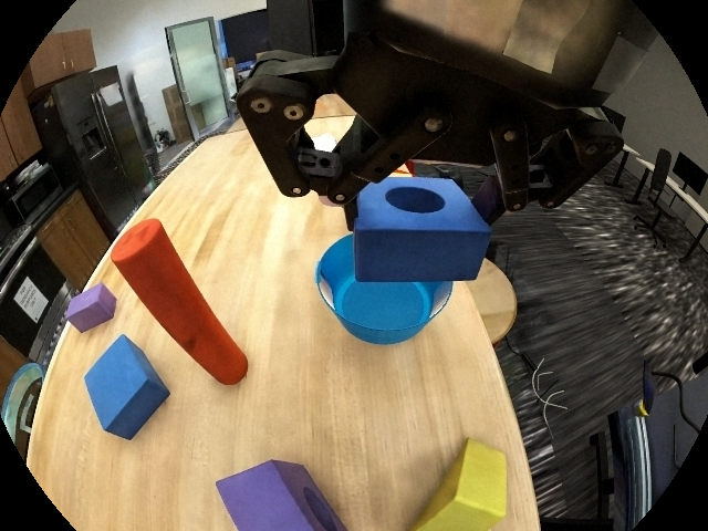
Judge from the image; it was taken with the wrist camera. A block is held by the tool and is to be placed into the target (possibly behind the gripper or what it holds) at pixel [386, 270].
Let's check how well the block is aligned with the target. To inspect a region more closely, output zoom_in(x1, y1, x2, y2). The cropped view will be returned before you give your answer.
zoom_in(280, 170, 580, 470)
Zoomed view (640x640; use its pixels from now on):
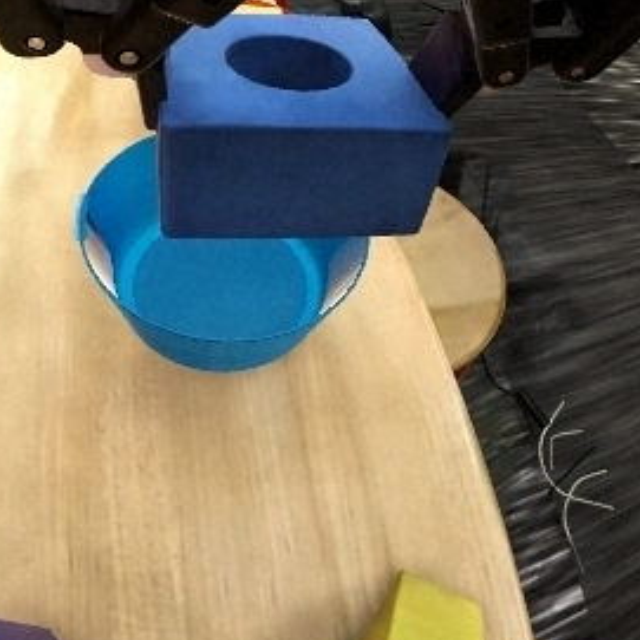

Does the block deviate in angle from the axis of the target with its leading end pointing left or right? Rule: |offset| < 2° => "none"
none
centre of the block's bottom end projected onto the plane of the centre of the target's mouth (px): [261, 250]
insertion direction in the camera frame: [0.04, 0.70, 0.72]
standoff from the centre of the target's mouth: 45.8 mm
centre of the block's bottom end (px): [274, 161]

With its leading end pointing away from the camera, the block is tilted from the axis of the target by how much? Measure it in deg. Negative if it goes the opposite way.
-6.9

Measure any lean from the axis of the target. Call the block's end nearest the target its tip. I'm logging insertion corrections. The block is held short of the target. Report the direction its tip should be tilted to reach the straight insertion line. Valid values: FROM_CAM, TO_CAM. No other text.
FROM_CAM
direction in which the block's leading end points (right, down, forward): [0.01, 0.78, 0.63]
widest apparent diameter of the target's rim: 282 px
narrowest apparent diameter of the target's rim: 209 px
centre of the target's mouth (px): [226, 214]

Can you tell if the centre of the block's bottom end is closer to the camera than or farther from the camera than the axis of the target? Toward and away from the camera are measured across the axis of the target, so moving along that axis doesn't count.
closer

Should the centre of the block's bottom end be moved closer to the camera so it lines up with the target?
no
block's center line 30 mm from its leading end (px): [284, 79]

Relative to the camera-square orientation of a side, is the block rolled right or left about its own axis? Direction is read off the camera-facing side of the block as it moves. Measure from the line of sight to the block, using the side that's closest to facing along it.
right

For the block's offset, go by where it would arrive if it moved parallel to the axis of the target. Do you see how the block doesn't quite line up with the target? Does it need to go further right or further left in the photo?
It needs to go further left.

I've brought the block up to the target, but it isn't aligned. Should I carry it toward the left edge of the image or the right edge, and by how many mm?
The left edge, 15.2 mm
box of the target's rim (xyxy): [86, 127, 366, 337]
